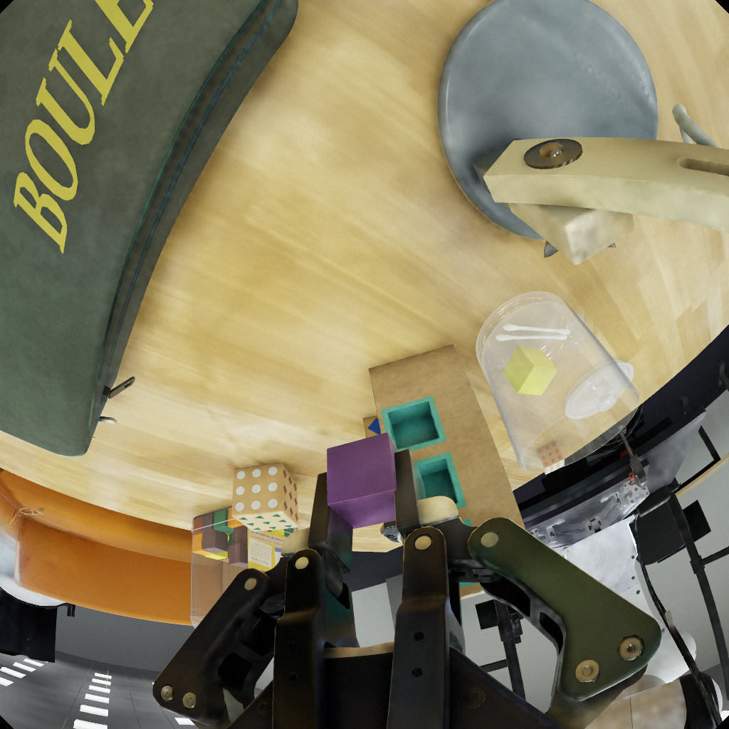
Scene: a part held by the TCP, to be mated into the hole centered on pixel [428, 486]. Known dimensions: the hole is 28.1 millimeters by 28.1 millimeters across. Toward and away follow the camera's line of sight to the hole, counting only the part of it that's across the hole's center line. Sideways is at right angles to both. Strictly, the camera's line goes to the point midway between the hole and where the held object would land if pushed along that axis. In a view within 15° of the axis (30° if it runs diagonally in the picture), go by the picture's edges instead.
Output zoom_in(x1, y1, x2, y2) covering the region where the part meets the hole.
zoom_in(290, 410, 500, 620)
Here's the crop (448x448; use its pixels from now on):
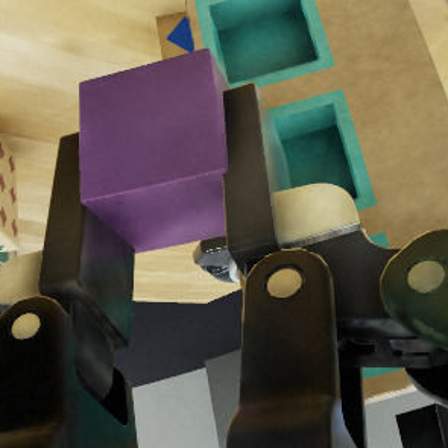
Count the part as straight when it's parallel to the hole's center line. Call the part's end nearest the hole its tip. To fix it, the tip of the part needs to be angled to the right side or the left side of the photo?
It needs to be angled to the left side.
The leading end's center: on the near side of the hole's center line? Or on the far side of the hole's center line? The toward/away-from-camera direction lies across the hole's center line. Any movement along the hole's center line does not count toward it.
Near side
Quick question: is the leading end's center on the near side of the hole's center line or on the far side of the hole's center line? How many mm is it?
Near side, 13.1 mm
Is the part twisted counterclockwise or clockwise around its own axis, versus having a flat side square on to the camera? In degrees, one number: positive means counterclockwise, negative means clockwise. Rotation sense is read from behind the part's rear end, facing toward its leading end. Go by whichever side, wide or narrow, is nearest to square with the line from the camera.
-26
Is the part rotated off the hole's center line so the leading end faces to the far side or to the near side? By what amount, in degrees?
Near side, 7°
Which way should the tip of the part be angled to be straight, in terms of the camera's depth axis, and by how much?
Away from the camera, 7°
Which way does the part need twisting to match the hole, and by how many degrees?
Counterclockwise, 2°
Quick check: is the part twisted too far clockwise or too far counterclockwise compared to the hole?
clockwise
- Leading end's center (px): (191, 184)
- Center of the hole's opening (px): (295, 162)
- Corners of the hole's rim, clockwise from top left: (233, 129), (333, 102), (360, 196), (253, 225)
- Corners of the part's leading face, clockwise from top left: (128, 145), (244, 115), (263, 227), (135, 254)
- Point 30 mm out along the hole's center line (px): (280, 117)
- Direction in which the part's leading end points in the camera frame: [0.34, 0.70, 0.63]
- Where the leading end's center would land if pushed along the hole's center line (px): (235, 243)
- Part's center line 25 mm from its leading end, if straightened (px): (157, 136)
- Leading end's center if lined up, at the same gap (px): (269, 82)
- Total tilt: 7°
